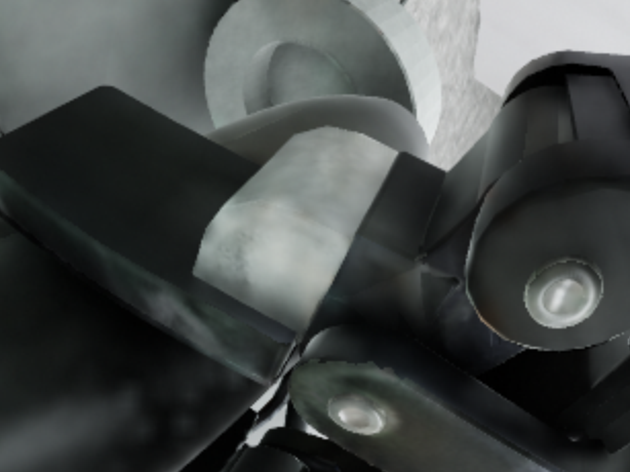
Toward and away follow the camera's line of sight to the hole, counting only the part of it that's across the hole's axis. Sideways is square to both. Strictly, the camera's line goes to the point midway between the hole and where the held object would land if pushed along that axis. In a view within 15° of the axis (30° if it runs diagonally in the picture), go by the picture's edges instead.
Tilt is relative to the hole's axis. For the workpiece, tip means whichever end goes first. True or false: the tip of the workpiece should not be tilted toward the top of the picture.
False
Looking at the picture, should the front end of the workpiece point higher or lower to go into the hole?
higher
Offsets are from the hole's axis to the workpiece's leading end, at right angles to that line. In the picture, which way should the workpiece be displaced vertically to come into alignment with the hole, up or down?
Up
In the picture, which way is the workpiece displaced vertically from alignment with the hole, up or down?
Down
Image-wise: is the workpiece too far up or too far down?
Too far down
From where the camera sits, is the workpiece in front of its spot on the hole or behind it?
in front
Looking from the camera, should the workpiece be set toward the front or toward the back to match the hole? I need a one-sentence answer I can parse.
It should be set toward the back.
